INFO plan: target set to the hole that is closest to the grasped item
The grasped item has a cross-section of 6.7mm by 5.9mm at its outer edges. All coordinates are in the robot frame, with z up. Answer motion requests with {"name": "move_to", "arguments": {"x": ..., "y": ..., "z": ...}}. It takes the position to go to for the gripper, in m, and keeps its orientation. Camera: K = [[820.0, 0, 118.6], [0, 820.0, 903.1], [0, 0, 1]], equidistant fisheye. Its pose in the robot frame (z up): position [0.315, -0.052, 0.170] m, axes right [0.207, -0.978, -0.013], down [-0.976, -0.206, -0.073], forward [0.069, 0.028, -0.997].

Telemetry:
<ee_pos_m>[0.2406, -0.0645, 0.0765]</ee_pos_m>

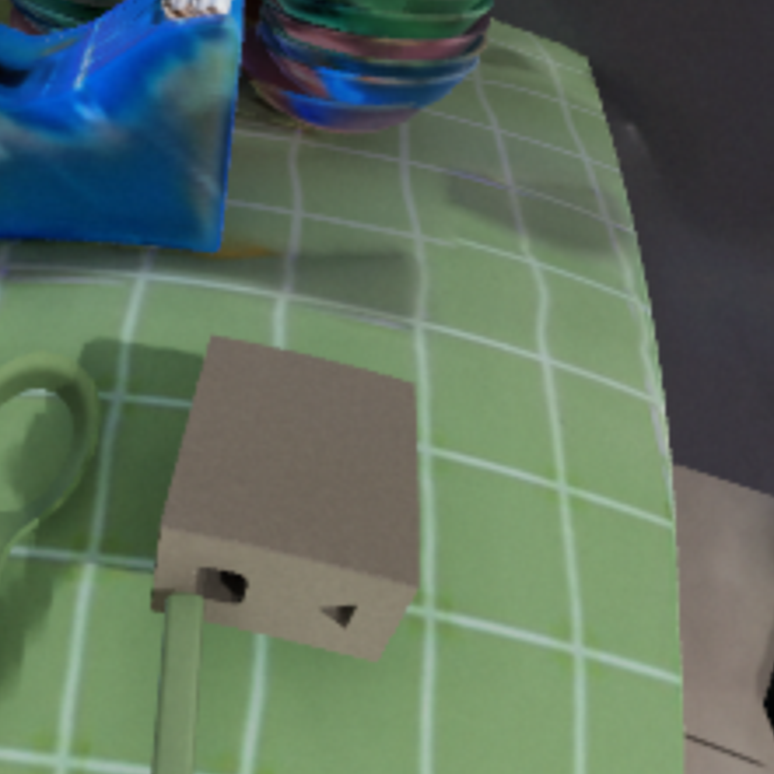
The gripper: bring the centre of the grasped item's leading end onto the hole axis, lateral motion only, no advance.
{"name": "move_to", "arguments": {"x": 0.2415, "y": -0.0696, "z": 0.0805}}
